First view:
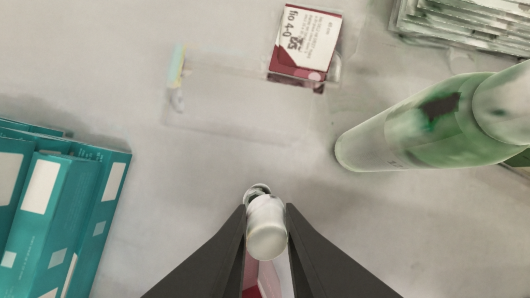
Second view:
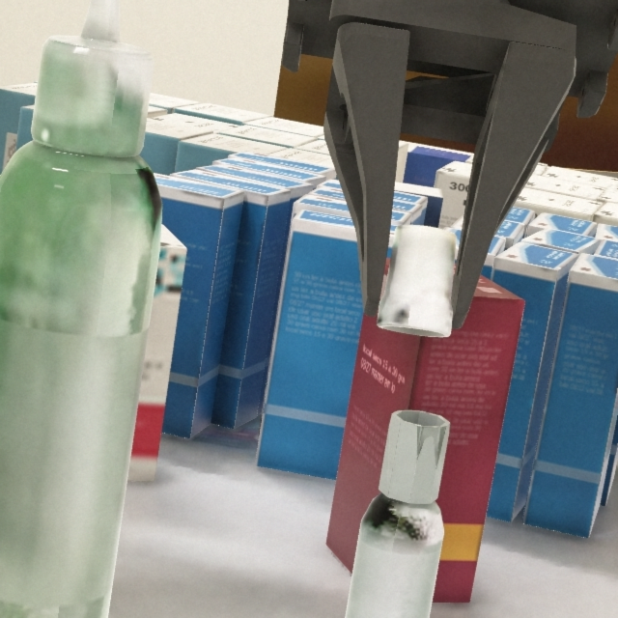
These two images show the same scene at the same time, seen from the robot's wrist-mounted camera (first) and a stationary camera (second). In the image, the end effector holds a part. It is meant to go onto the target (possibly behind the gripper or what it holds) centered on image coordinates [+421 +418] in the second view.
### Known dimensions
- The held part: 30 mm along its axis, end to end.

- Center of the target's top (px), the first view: (255, 204)
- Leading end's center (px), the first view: (265, 210)
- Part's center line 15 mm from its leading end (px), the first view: (266, 225)
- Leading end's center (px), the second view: (413, 331)
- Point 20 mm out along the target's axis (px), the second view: (432, 352)
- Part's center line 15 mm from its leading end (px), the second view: (420, 280)
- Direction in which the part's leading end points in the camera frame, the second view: [-0.14, 0.99, -0.10]
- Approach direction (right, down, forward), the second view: [-0.15, 0.96, 0.22]
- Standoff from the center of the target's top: 25.3 mm
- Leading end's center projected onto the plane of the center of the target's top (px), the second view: (399, 415)
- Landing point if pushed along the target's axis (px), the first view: (265, 204)
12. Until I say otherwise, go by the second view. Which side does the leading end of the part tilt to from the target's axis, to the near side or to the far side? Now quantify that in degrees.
Near side, 18°
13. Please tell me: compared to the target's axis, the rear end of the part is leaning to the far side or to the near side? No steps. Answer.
Far side
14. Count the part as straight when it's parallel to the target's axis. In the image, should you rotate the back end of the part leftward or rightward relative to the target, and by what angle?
Rightward, 2°
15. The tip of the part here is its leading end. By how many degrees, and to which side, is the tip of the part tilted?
2° to the right
